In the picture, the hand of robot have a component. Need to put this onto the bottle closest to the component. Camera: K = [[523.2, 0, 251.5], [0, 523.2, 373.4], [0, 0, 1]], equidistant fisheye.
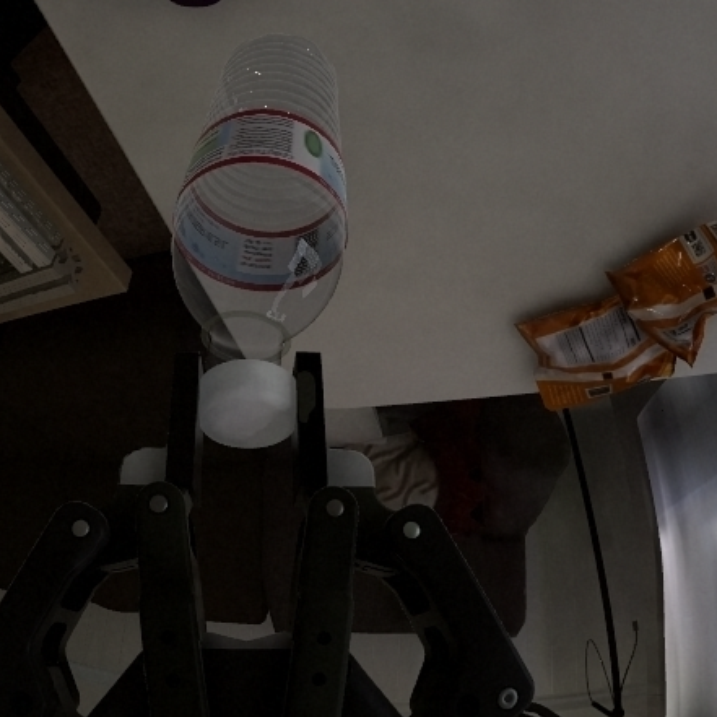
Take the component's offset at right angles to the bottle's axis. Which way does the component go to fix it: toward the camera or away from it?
Away from the camera, 3 mm.
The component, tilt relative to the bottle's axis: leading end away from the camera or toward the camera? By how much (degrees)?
7° away
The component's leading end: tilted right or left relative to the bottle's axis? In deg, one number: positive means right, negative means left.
-5
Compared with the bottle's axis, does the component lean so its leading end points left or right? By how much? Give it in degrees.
5° left
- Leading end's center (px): (248, 390)
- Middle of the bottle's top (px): (242, 368)
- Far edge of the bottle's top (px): (240, 387)
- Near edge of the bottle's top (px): (244, 347)
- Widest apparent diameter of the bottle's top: 76 px
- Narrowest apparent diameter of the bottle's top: 40 px
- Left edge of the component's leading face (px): (197, 387)
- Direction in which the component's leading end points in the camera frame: [0.01, -0.79, 0.61]
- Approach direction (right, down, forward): [0.10, -0.85, 0.52]
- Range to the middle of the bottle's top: 15.4 cm
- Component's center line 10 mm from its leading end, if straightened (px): (244, 421)
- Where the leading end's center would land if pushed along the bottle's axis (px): (251, 364)
